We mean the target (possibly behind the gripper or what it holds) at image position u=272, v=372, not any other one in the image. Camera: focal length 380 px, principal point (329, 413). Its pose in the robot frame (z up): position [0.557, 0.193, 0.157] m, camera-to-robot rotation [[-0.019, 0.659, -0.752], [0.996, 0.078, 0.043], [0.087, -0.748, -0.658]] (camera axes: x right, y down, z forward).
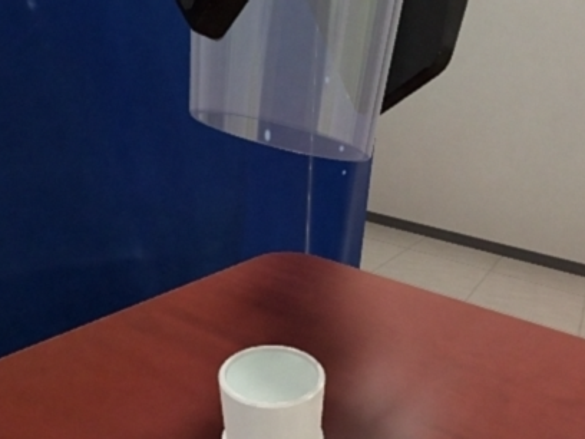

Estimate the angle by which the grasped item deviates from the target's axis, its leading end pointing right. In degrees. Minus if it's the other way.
-7
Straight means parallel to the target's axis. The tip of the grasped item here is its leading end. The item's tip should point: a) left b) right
b
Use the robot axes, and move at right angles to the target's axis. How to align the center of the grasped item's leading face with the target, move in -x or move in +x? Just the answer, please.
-x
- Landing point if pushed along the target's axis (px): (282, 375)
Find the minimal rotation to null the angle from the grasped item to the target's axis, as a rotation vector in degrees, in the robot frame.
[6, 13, 0]
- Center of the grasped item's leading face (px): (284, 139)
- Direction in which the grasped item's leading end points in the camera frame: [-0.19, 0.87, 0.46]
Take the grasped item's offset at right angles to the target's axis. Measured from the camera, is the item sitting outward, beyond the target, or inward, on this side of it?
Inward
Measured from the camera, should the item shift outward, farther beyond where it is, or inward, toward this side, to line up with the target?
Outward
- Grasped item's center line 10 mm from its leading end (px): (294, 46)
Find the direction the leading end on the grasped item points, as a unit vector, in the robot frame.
[0.23, -0.10, -0.97]
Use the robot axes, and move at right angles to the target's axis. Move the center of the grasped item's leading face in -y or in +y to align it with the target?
-y
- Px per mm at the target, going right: 4.7
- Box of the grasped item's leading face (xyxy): [189, 110, 370, 161]
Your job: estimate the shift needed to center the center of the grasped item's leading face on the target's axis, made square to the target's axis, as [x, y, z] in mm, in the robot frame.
[-1.0, -2.2, 0.0]
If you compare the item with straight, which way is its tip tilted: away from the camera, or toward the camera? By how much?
Toward the camera, 12 degrees
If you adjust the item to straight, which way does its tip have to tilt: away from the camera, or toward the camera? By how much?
Away from the camera, 12 degrees
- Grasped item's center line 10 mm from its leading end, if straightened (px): (284, 40)
